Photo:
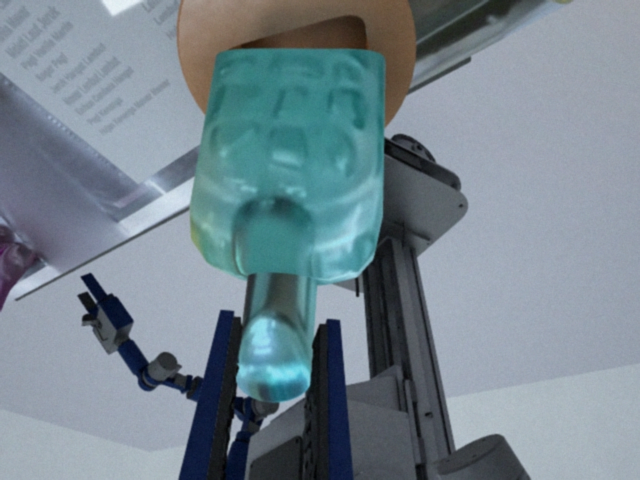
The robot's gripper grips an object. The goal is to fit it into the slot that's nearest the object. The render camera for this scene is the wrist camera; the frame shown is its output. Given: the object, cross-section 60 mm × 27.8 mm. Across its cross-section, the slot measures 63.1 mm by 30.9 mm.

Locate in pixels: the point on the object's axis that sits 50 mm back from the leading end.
(290, 198)

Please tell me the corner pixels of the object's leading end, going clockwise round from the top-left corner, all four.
(212, 45), (386, 46), (379, 99), (234, 97)

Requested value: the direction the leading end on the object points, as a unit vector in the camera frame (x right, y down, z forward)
[0.06, -0.96, 0.29]

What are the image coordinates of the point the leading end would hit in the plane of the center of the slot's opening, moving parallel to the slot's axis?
(305, 48)

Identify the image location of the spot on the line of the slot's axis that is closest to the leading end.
(293, 96)

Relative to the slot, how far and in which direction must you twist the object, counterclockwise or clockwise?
Twist it 12° counterclockwise.

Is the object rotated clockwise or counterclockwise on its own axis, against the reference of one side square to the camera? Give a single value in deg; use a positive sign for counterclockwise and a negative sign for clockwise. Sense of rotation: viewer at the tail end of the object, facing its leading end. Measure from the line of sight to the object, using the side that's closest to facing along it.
10

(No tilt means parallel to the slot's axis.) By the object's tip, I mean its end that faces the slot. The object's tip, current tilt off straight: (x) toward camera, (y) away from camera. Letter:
x

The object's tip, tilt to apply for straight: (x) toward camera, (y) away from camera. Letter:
y

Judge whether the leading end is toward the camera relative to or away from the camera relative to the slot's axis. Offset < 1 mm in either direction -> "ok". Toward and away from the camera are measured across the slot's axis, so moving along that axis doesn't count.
Toward

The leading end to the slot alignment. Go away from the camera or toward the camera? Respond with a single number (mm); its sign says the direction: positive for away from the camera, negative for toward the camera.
8.9
